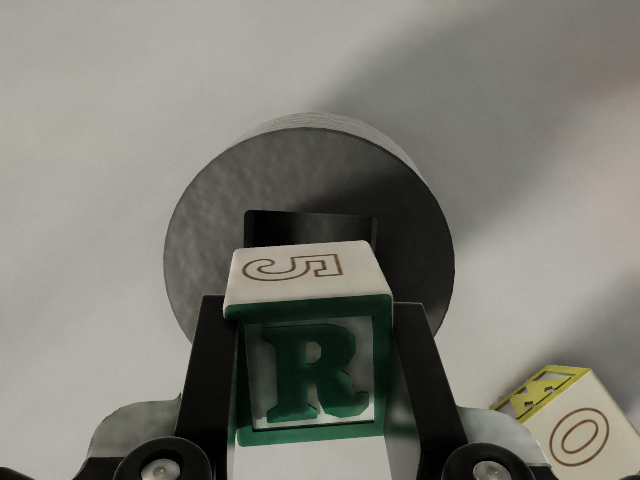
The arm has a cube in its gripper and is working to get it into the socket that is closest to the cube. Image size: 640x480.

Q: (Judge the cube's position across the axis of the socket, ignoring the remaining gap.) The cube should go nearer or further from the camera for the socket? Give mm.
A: Nearer, 3.1 mm.
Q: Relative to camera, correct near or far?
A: Near
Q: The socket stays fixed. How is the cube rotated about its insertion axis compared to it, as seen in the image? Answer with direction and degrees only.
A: counterclockwise 5.4 degrees
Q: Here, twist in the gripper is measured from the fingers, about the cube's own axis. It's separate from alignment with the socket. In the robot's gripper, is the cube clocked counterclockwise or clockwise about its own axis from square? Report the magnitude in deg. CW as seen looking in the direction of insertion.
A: Counterclockwise, 6.2°
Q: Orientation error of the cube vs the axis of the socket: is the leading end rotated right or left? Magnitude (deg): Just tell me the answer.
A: Left, 5.7°
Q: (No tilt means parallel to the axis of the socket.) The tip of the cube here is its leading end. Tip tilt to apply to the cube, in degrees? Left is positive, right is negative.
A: -5.7°
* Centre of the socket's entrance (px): [307, 275]
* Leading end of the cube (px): [304, 305]
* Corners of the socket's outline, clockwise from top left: [243, 209], [377, 216], [368, 337], [242, 330]
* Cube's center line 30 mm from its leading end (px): [310, 371]
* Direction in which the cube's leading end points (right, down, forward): [-0.06, -0.31, 0.95]
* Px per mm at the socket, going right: 4.1
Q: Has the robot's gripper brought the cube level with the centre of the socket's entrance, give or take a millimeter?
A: No
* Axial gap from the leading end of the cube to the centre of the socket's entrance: 11.4 mm
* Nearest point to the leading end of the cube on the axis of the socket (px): [304, 292]
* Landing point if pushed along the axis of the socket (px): [307, 287]
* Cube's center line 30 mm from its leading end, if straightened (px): [294, 370]
